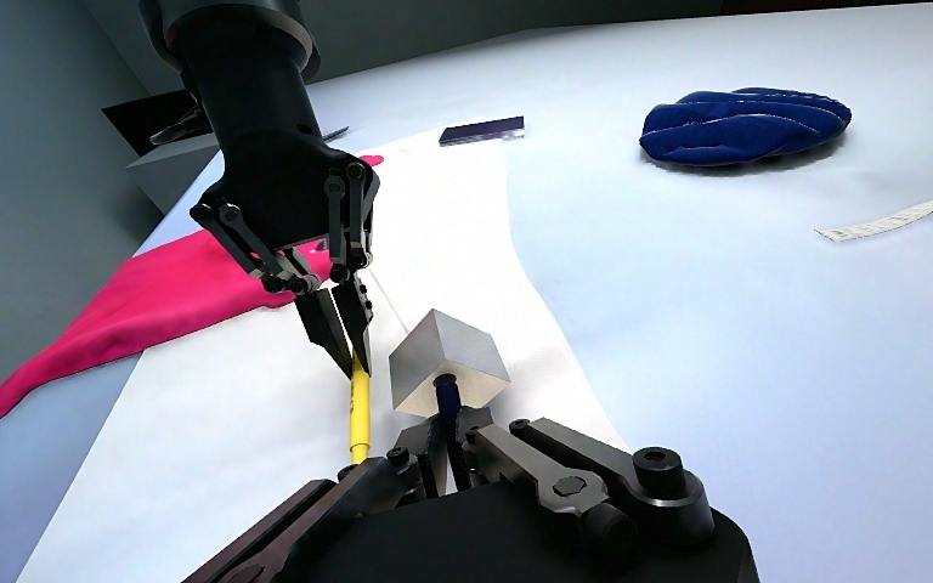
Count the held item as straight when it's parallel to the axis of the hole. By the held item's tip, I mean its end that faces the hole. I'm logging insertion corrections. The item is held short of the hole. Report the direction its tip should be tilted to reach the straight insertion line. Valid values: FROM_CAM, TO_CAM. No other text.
FROM_CAM

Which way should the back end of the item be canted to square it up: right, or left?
It should be canted right.

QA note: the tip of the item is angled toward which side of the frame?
Right
